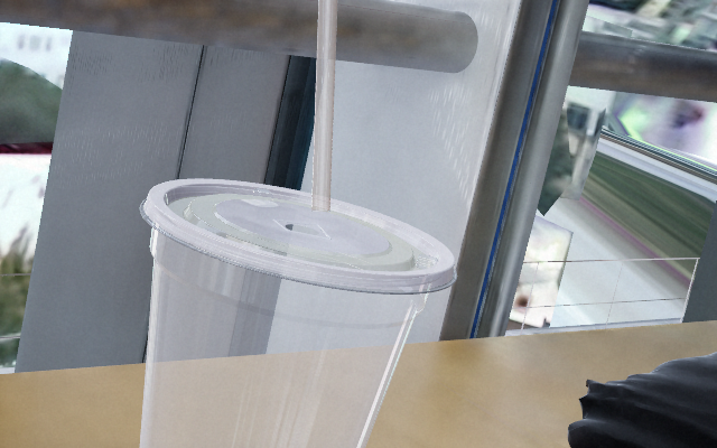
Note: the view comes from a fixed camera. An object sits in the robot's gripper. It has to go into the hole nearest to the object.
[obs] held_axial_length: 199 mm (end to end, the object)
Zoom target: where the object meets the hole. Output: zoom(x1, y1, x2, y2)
zoom(210, 80, 410, 280)
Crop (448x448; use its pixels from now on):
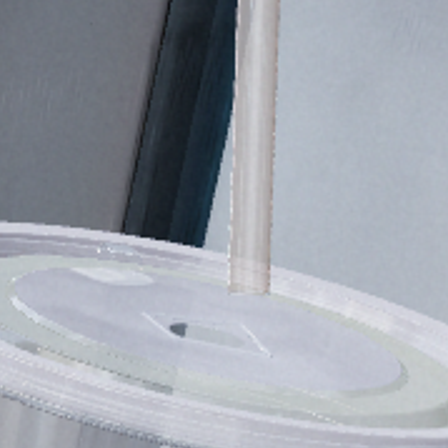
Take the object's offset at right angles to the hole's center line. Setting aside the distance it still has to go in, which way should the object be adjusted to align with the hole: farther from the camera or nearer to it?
Farther
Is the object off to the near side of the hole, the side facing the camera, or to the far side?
near
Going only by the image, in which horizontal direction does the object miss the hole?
Rightward
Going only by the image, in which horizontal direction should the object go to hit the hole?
Leftward
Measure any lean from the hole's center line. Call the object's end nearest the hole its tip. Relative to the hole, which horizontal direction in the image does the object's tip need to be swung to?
Left
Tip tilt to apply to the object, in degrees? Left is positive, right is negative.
+10°
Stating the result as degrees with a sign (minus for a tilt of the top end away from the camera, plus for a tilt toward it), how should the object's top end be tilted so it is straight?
+7°
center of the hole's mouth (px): [217, 332]
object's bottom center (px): [248, 294]
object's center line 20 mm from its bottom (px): [253, 150]
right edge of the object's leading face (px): [270, 295]
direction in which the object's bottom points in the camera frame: [-0.04, 0.99, 0.10]
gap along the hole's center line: 8 mm
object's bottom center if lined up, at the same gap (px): [228, 281]
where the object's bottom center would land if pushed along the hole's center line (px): [237, 346]
